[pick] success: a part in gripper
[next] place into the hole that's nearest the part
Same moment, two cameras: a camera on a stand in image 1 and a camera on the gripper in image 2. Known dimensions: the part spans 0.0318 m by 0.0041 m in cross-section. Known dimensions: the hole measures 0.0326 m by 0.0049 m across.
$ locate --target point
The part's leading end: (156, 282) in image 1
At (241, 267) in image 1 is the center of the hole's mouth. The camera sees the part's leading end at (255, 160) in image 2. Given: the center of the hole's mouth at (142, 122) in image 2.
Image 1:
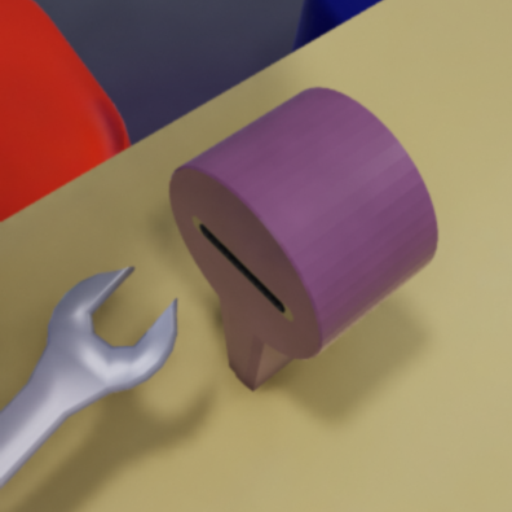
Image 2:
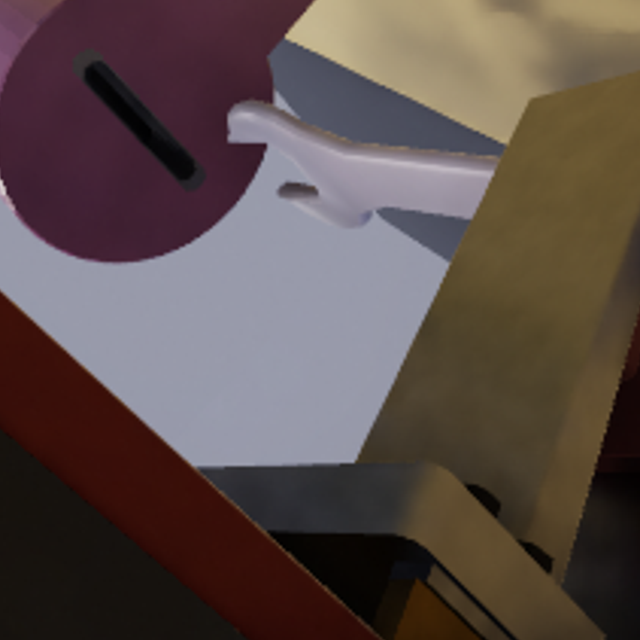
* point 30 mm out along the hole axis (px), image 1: (142, 338)
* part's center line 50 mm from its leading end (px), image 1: (11, 437)
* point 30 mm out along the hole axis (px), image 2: (207, 171)
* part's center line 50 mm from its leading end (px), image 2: (413, 181)
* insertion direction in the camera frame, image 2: [-0.52, -0.26, 0.82]
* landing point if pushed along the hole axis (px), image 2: (221, 137)
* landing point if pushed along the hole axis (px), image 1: (204, 250)
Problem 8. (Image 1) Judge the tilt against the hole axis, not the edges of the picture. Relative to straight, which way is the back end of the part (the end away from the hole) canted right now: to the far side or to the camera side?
Far side
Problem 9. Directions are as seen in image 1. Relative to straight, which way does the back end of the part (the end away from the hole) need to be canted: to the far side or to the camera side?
Camera side
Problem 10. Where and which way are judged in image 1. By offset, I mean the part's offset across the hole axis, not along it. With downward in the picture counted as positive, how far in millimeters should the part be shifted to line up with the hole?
+9.1 mm
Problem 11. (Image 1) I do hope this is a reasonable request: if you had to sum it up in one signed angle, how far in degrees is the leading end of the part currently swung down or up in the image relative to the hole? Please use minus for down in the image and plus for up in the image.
+12°
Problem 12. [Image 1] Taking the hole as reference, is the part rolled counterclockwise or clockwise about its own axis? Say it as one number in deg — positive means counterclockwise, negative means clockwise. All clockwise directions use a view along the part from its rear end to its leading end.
-1
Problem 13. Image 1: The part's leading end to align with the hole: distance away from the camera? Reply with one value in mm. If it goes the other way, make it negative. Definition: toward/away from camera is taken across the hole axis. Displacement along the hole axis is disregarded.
-15.0
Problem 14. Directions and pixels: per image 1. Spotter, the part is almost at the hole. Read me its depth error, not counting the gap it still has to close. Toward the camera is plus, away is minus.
-15.0 mm
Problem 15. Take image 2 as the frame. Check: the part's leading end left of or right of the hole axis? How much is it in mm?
right, 16.5 mm
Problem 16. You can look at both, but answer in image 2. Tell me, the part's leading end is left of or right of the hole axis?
right
